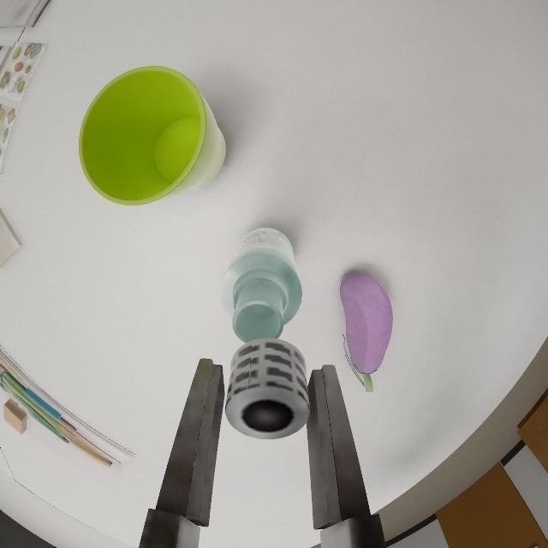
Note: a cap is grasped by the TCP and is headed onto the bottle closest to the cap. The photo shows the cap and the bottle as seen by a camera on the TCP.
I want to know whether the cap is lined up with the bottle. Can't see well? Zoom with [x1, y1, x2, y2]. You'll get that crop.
[150, 230, 360, 440]
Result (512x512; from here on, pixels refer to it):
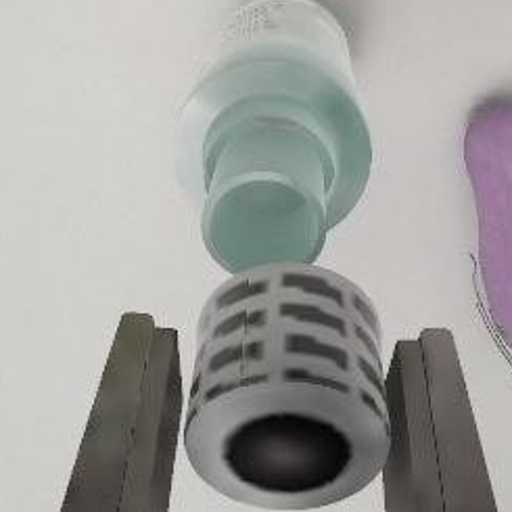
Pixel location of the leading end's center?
(289, 338)
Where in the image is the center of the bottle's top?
(263, 229)
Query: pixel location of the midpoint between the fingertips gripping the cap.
(284, 371)
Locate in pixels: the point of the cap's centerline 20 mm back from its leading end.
(287, 437)
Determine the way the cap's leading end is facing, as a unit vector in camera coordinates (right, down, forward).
[0.00, -0.34, 0.94]
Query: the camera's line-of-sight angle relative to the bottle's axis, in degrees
28 deg
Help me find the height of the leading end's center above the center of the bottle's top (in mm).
14 mm
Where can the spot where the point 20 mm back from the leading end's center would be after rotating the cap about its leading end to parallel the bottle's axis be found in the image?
(287, 432)
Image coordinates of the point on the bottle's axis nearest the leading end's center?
(259, 274)
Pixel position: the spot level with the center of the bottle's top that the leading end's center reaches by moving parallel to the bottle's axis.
(290, 289)
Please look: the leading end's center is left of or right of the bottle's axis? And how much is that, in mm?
Right, 5 mm
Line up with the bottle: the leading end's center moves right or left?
Left
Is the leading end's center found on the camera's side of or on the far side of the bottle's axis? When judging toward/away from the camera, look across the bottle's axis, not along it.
Far side
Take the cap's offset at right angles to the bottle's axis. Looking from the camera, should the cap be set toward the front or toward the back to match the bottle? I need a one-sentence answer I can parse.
It should be set toward the front.
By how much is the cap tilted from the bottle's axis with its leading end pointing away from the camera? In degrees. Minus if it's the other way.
-2
